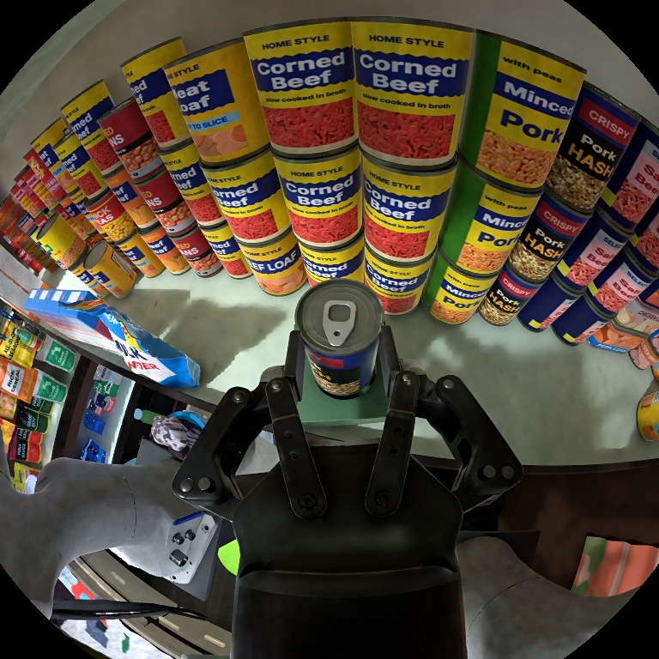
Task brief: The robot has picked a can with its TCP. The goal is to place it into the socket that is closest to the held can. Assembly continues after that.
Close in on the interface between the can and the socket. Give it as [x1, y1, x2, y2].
[280, 270, 430, 420]
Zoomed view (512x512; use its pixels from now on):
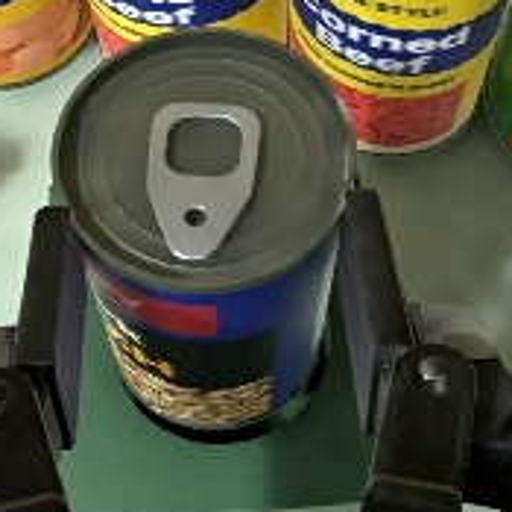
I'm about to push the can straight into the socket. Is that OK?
No. Swing the can's back end 4 deg left and 3 deg towards the camera, pivoting on its lower end. Then slide it straight in.
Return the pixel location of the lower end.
(216,327)
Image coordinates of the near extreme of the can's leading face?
(240,427)
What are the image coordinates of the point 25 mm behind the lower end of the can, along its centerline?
(213,285)
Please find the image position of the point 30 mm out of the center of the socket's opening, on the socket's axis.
(211,296)
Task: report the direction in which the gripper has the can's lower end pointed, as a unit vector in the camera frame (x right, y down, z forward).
[0.07, 0.49, 0.87]
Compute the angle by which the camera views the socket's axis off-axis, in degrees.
18
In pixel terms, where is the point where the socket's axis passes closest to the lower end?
(218,327)
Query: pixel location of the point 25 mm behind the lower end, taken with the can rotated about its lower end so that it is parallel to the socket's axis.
(207,292)
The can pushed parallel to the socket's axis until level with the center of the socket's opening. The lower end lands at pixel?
(218,336)
